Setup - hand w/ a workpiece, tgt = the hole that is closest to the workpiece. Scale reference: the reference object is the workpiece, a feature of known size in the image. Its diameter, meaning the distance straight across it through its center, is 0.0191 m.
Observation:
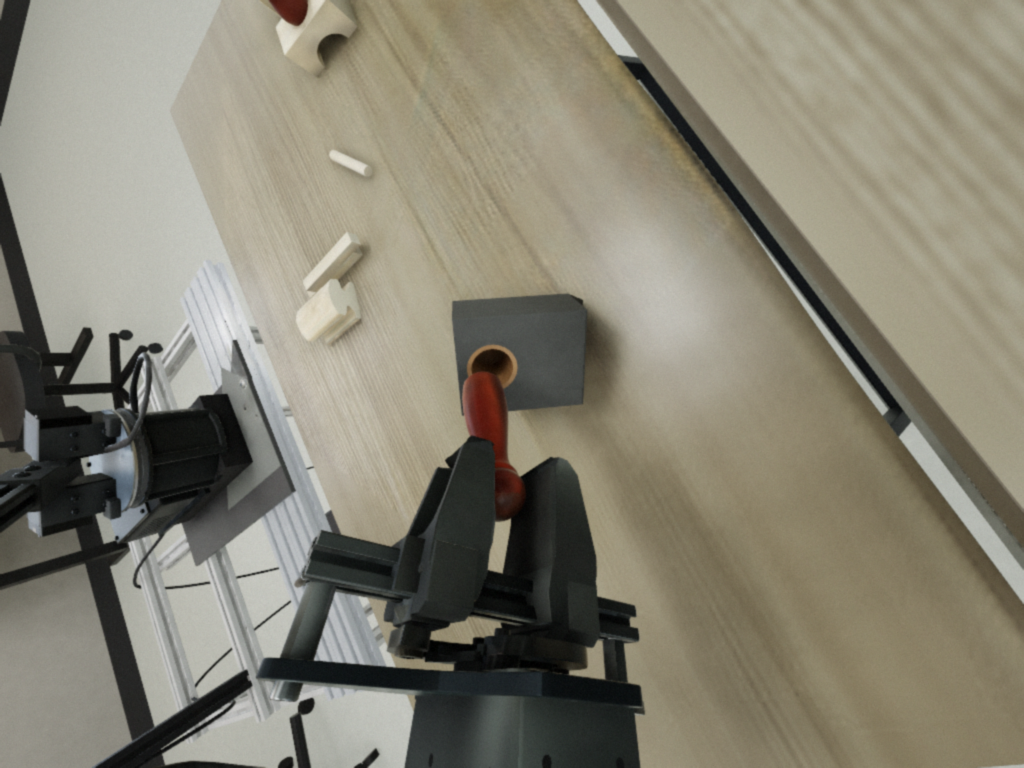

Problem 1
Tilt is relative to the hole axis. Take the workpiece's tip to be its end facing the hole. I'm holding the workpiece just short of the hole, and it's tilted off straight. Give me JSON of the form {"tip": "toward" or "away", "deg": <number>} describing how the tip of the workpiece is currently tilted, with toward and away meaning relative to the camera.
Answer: {"tip": "toward", "deg": 9.0}

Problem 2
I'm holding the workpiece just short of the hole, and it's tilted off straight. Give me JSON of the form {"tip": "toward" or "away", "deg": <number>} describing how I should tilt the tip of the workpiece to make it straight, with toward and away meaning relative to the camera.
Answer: {"tip": "away", "deg": 9.0}

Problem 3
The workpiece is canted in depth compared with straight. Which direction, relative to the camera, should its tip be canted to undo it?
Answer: Away from the camera

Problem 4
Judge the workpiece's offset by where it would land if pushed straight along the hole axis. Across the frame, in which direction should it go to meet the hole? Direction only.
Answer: right
